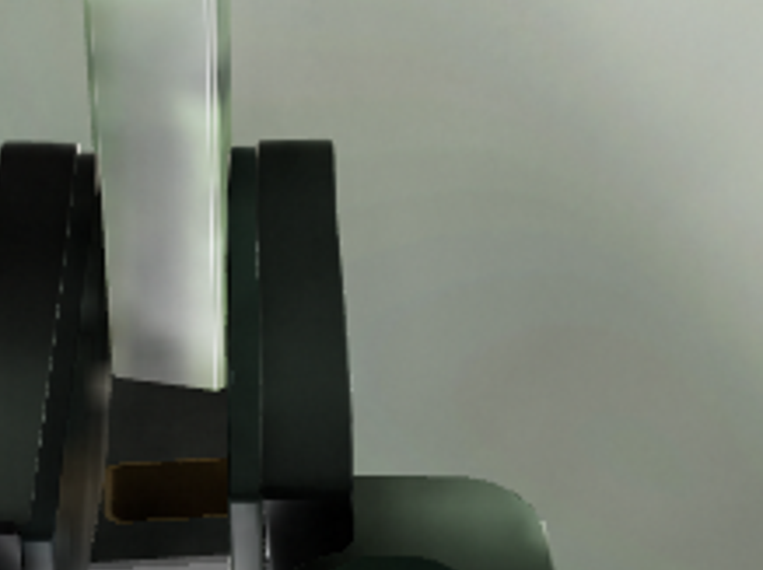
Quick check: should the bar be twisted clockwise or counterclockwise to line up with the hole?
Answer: counterclockwise
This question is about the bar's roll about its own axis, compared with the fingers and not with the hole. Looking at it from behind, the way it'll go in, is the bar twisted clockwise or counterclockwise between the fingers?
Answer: clockwise
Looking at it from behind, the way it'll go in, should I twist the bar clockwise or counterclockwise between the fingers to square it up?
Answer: counterclockwise
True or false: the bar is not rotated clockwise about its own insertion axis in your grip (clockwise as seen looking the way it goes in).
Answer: False
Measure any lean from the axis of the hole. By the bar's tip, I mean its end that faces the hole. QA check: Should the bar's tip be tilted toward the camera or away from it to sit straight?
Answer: The tip should be tilted 10° toward the camera.
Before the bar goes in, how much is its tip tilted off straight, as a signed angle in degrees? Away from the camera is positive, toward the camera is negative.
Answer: +10°
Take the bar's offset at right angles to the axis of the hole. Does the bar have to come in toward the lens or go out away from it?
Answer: in
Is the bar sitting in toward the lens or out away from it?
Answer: out
